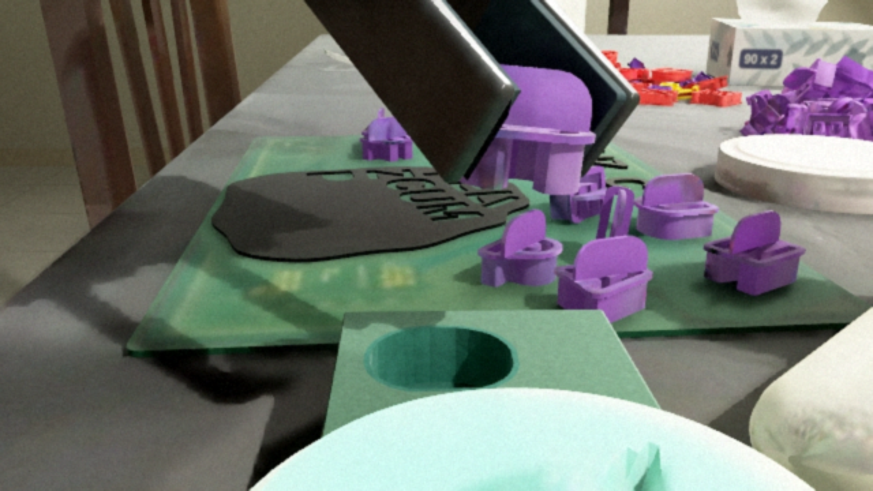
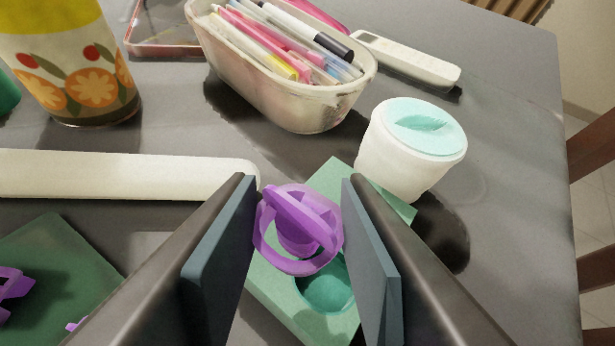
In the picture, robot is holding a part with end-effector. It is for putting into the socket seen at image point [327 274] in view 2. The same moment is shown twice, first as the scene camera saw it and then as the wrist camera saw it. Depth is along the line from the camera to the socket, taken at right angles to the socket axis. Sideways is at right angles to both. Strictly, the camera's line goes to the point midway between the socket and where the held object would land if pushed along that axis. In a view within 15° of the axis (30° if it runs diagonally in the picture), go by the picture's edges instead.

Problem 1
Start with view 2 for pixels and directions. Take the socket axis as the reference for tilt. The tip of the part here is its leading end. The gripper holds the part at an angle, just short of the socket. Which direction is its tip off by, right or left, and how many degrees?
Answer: Right, 6 degrees
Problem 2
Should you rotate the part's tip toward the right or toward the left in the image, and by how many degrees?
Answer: Toward the left, 6°
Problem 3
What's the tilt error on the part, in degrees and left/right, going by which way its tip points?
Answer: 6° right
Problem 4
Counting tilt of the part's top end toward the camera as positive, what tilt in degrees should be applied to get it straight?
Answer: -4°
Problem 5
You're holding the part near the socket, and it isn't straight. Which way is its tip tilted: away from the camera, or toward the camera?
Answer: away
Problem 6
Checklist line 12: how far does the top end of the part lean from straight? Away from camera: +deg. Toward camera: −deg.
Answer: -4°
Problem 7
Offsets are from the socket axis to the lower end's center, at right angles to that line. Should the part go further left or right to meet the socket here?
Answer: right
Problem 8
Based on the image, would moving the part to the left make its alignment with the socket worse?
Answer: Yes
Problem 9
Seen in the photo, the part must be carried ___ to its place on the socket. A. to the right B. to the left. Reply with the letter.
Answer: A
